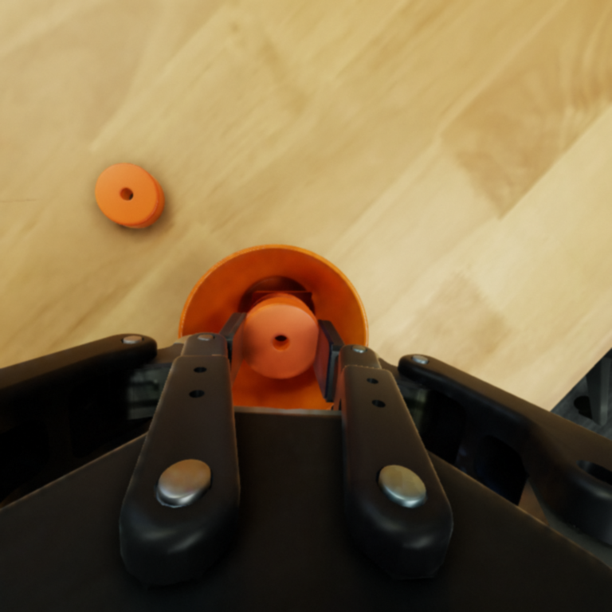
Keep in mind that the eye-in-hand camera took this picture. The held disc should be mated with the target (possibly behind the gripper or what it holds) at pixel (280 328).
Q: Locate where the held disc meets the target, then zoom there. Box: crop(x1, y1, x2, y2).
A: crop(220, 270, 340, 390)
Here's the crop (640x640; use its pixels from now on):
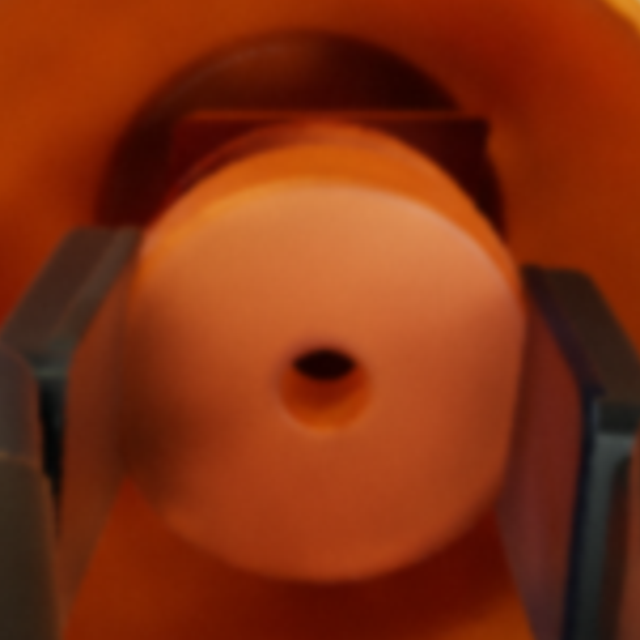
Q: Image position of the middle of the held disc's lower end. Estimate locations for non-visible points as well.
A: [325, 342]
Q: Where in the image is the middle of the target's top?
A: [319, 313]
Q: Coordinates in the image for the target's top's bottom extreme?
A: [321, 498]
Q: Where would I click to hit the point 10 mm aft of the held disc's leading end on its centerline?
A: [325, 390]
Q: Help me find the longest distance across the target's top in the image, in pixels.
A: 379 px
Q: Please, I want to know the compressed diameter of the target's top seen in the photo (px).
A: 368 px
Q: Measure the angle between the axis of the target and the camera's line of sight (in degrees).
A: 11°
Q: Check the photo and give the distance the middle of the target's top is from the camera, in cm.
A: 14.6 cm
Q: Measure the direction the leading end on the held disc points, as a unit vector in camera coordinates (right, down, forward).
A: [-0.09, -0.30, 0.95]
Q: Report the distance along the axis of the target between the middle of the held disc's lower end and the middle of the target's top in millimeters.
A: Can't tell exactly from nearly end-on: about 2 to 18 mm. A look from the side would help.
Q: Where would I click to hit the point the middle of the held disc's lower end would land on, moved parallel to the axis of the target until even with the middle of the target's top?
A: [322, 315]
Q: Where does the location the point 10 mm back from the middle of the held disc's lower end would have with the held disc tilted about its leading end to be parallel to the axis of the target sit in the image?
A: [327, 367]
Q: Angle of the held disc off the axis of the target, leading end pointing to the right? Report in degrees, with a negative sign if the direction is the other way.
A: 1
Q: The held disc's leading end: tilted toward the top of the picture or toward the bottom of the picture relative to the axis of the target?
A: Up
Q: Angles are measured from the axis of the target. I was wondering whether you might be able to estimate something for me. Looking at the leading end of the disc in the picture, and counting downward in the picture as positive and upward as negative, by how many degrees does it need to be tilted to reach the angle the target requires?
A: +11°
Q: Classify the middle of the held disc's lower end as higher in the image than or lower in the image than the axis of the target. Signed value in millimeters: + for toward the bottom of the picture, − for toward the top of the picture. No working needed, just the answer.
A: 0.1
